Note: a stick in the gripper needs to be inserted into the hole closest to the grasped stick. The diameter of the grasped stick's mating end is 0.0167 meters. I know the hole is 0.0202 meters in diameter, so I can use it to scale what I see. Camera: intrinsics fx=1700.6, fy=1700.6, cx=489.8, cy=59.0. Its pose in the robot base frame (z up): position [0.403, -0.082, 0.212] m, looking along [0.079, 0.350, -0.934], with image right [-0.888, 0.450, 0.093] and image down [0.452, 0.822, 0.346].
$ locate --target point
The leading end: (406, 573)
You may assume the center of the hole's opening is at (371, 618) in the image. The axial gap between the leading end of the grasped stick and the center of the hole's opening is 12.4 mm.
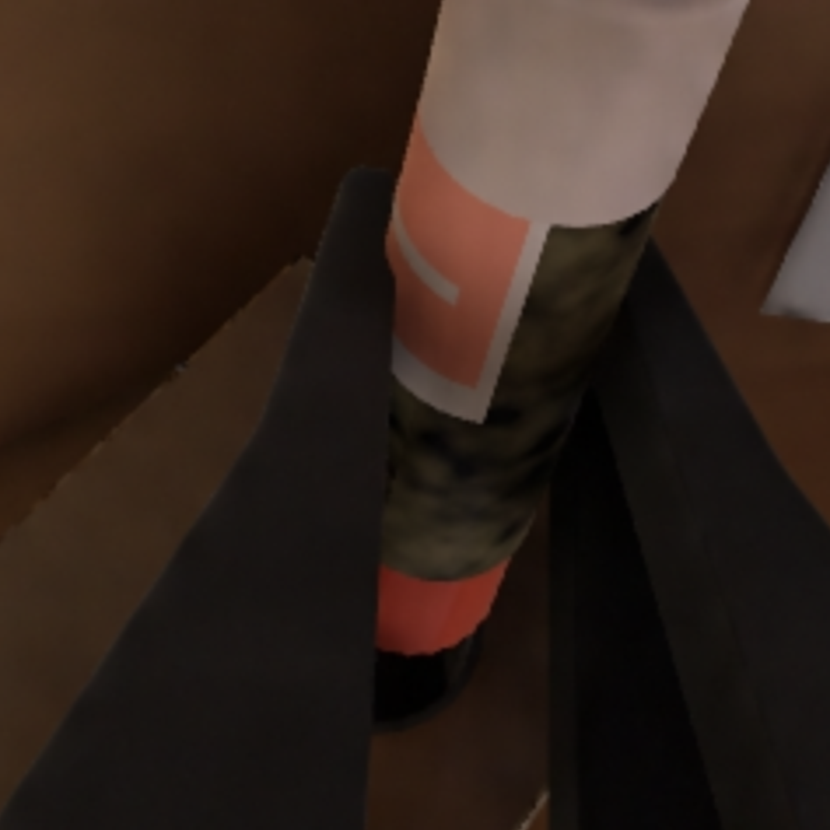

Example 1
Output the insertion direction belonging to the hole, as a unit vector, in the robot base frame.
[0.52, 0.71, -0.48]

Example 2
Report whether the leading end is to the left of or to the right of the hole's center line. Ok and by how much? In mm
2 mm right

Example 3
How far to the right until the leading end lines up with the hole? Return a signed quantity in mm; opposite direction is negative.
-2

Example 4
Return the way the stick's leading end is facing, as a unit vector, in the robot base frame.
[0.54, 0.73, -0.41]

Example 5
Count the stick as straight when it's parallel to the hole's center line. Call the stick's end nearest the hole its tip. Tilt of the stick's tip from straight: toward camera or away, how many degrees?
Toward, 4°

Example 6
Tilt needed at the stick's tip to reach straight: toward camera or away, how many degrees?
Away, 4°
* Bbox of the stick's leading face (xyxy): [316, 493, 495, 659]
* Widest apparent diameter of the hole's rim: 206 px
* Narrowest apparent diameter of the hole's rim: 197 px
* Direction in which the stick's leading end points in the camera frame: [-0.19, 0.70, 0.69]
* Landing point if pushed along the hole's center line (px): (387, 627)
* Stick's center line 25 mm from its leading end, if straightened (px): (451, 442)
